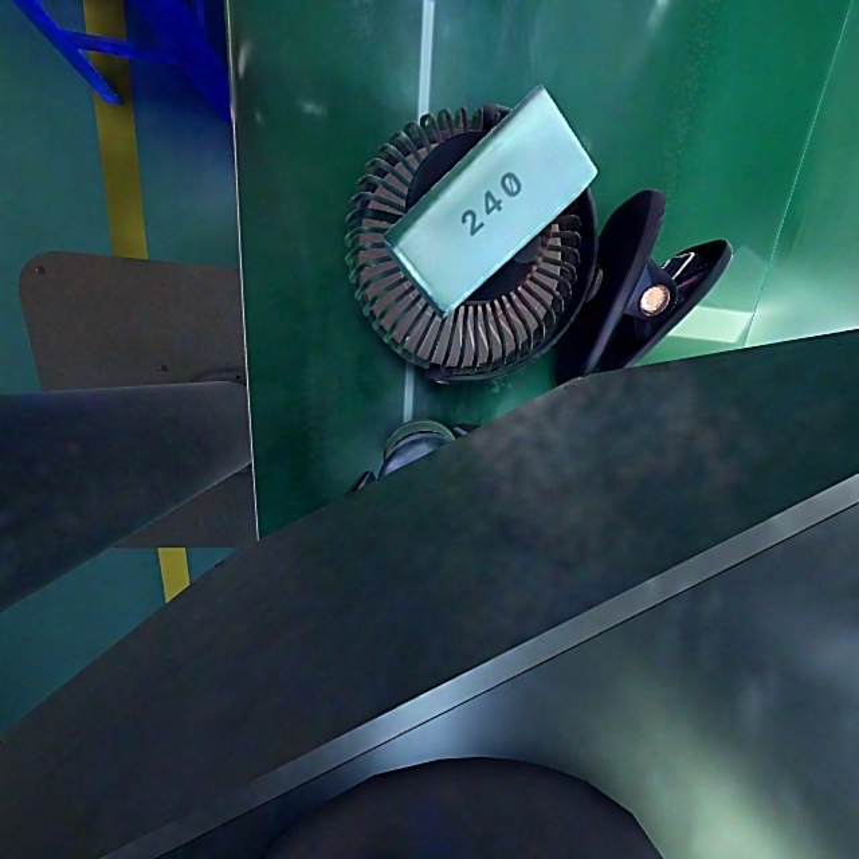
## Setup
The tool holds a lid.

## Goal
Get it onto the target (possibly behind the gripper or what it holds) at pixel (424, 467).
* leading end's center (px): (427, 478)
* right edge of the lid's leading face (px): (472, 469)
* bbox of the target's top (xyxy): [383, 428, 463, 504]
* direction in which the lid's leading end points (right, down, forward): [-0.06, -0.13, 0.99]
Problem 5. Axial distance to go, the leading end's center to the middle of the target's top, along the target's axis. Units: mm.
Unclear from this far: about 3 to 24 mm. A closer look would settle it.
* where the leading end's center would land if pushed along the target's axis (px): (425, 469)
